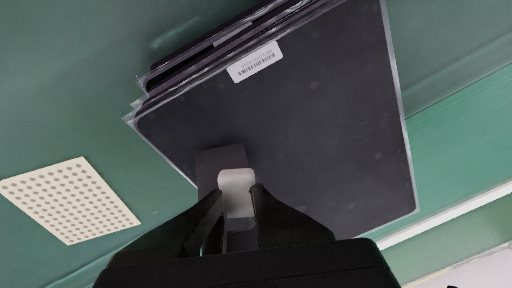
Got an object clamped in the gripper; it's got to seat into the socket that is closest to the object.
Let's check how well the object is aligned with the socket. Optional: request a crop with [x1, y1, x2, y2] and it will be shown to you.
[180, 150, 310, 280]
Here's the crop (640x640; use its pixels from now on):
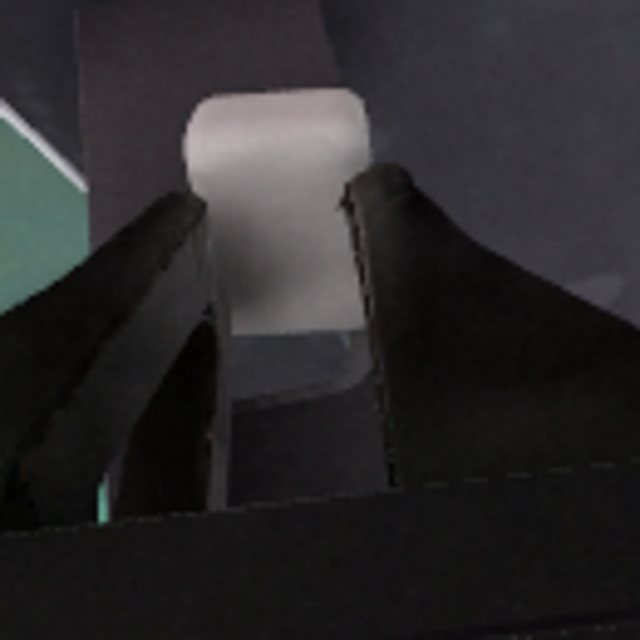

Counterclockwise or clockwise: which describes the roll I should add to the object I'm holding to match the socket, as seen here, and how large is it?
Counterclockwise, 12°.

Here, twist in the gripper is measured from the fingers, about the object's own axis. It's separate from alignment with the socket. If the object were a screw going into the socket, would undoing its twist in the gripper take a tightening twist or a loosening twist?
It would take a loosening twist of 6 degrees.

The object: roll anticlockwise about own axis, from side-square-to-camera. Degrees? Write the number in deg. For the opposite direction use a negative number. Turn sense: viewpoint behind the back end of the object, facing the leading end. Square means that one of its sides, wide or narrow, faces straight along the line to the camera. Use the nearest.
-11

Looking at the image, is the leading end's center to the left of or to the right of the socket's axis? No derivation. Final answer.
right

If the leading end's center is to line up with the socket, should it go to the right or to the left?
left

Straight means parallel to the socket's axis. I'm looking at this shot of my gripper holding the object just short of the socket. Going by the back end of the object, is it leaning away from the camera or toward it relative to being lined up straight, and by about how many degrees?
Away from the camera, 18°

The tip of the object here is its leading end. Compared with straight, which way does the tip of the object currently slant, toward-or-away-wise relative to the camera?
Toward the camera

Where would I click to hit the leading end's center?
(305,313)

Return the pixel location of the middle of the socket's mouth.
(245,339)

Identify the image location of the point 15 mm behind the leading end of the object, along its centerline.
(286,197)

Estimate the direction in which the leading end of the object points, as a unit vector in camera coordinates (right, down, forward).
[0.11, 0.90, 0.43]

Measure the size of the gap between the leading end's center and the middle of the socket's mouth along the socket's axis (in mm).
2.3

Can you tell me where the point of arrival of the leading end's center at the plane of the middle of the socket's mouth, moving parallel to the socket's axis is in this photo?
(307,324)

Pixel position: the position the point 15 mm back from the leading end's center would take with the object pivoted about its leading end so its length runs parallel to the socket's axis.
(288,230)

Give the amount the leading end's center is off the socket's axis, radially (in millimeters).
6.9
